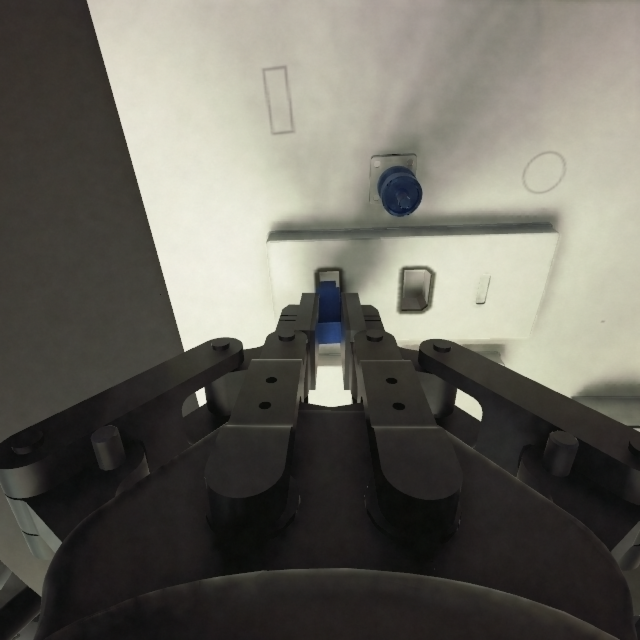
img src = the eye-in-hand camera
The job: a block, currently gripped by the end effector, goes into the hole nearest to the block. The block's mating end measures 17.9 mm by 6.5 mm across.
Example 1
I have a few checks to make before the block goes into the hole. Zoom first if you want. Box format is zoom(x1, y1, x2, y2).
zoom(280, 240, 400, 360)
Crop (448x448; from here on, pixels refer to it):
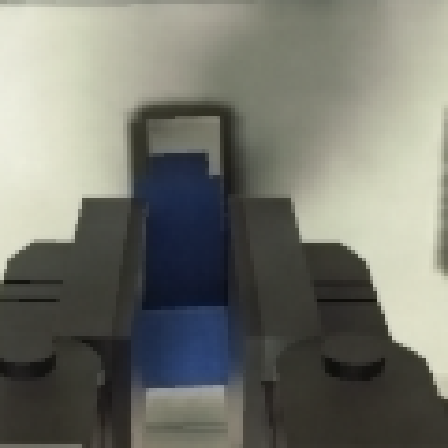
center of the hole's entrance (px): (186, 196)
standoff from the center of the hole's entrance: 3.2 mm
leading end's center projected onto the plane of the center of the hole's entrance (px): (186, 208)
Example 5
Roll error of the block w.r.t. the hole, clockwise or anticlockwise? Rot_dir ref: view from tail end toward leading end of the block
anticlockwise
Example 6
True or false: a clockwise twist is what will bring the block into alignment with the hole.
True
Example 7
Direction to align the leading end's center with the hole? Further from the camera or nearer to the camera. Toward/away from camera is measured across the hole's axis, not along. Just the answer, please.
nearer
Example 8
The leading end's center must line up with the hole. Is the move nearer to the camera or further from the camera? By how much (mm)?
1.5 mm nearer
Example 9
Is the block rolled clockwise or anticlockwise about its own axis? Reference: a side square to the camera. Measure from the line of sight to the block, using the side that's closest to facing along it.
anticlockwise
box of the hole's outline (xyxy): [147, 119, 224, 269]
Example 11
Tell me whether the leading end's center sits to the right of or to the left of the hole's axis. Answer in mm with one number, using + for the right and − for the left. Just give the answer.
-0.1
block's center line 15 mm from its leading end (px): (185, 289)
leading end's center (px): (186, 221)
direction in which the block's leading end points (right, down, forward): [0.03, -0.53, 0.85]
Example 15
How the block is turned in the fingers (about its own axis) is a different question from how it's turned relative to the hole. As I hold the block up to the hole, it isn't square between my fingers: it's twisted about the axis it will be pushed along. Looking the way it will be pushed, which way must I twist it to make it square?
Clockwise
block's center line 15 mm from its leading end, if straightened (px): (185, 291)
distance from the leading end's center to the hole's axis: 1.5 mm
